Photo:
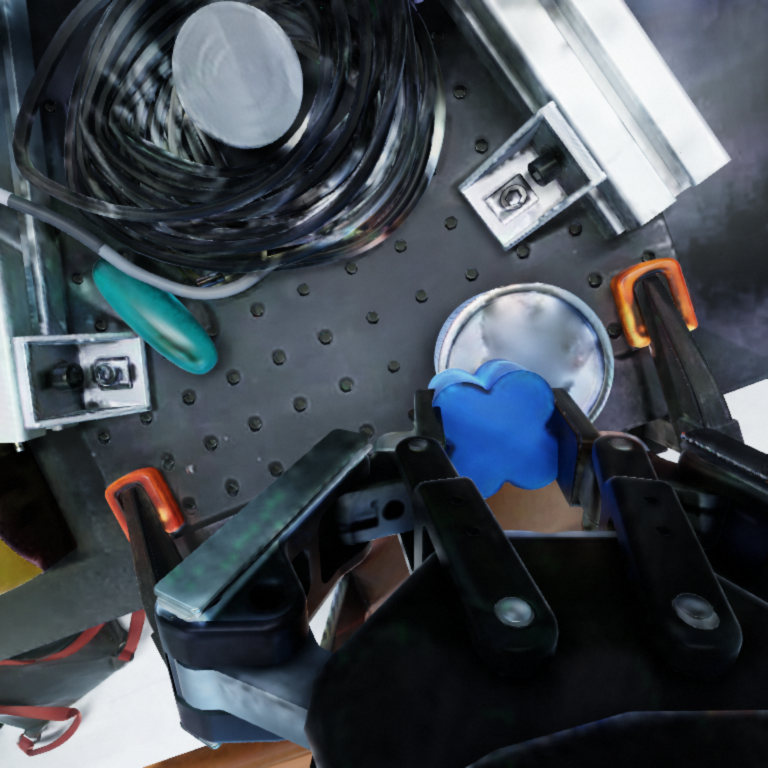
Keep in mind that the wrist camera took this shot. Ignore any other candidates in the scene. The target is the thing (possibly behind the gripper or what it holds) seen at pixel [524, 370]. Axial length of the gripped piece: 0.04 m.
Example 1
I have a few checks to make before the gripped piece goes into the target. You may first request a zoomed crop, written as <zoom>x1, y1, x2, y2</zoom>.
<zoom>230, 170, 690, 630</zoom>
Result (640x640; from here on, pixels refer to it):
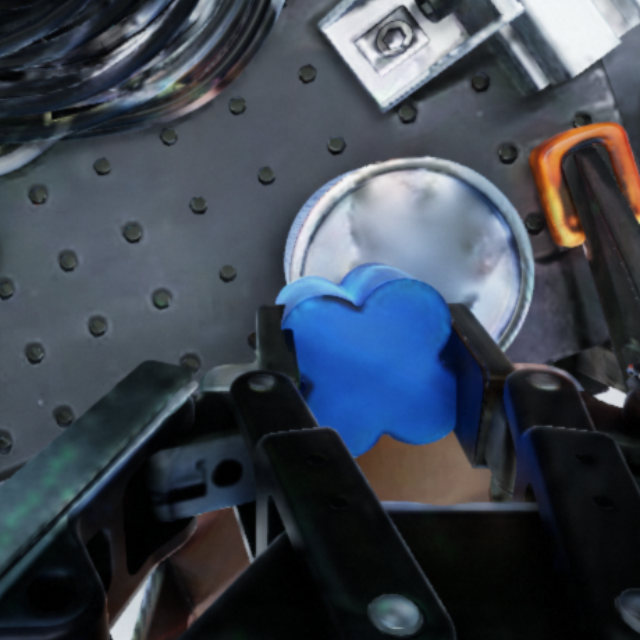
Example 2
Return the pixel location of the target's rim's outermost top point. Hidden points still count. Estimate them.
(414, 169)
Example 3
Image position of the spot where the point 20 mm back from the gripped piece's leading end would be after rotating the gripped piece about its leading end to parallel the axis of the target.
(358, 352)
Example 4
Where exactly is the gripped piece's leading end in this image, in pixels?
(348, 336)
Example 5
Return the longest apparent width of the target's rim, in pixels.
220
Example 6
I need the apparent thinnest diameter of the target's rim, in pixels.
210
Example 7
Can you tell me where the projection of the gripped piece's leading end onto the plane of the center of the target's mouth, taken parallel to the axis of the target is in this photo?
(347, 334)
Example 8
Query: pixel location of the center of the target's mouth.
(410, 278)
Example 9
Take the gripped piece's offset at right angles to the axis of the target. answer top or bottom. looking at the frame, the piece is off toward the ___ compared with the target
bottom
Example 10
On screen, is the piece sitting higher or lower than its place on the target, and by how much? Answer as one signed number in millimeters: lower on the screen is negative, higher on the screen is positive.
-15.4 mm
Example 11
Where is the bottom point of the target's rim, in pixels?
(405, 383)
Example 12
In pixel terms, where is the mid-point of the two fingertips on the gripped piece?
(358, 338)
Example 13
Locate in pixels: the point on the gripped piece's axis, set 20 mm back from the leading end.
(358, 351)
